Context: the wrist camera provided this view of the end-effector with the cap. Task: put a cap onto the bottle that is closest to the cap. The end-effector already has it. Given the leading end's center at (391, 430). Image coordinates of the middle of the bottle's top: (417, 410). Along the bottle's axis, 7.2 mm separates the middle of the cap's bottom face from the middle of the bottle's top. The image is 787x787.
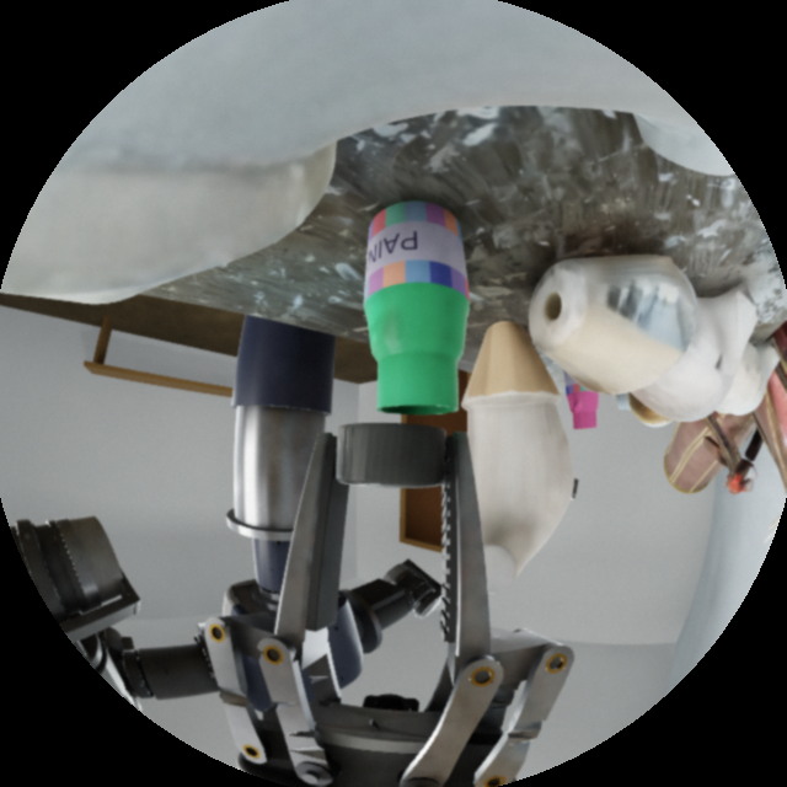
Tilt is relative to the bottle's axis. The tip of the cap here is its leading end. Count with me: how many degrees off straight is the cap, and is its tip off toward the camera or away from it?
4 degrees, away from the camera.

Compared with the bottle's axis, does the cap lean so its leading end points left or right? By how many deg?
1° right

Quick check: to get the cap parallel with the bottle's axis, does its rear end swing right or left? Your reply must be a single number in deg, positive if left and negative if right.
-1

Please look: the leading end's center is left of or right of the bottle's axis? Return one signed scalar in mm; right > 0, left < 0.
-8.7

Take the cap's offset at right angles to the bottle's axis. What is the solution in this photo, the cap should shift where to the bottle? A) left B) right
B

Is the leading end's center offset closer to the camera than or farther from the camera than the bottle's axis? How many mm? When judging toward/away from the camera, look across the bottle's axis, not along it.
Unclear from this view: probably between 11.0 mm closer and 3.0 mm farther. A closer look or another angle would help.

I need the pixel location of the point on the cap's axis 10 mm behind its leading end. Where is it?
(391, 461)

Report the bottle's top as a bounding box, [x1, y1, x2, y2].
[376, 404, 458, 414]

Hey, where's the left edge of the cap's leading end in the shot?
(339, 429)

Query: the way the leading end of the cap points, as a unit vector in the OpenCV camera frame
[0.03, -0.97, 0.25]

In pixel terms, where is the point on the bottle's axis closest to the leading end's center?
(417, 431)

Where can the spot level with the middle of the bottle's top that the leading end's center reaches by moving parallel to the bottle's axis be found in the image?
(392, 409)
